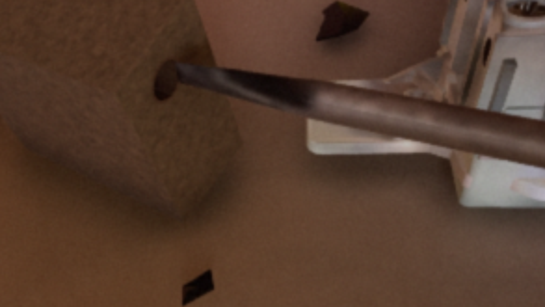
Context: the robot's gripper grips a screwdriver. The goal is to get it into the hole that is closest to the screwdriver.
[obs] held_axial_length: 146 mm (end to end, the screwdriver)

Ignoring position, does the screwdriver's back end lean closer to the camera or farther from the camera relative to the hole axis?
farther
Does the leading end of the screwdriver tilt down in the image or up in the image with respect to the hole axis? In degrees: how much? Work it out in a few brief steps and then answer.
Leading end at x=178, y=72
30 mm back along its center line: x=401, y=116
If it were straight, that would be at x=383, y=137
The difference has a component of 26.2 px up in the image
At about 9.23 px/mm, that's 26.2 / 9.23 = 2.8 mm
Its back end leans asin(2.8 / 30) = 5° that way, so its leading end points down in the image
So: 5° down
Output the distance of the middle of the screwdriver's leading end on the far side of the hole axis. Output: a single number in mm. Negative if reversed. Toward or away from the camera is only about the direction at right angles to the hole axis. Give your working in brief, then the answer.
Leading end at x=178, y=72, hole at x=167, y=80
Gap along the axis ≈ 2.3 mm
Pushed straight in, it lands at x=165, y=68
Its miss has a component of 5.5 px closer to the camera
Scale that way ≈ 3.94 px/mm
Offset = 5.5 / 3.94 = 1.4 mm
So: -1.4
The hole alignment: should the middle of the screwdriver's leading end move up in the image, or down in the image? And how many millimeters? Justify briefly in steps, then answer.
Leading end at x=178, y=72, hole at x=167, y=80
Gap along the axis ≈ 2.3 mm
Pushed straight in, it lands at x=165, y=68
Its miss has a component of 10.6 px up in the image
Scale that way ≈ 7.37 px/mm
Offset = 10.6 / 7.37 = 1.4 mm
So: 1.4 mm down
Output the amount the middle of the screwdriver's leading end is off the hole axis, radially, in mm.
2.0
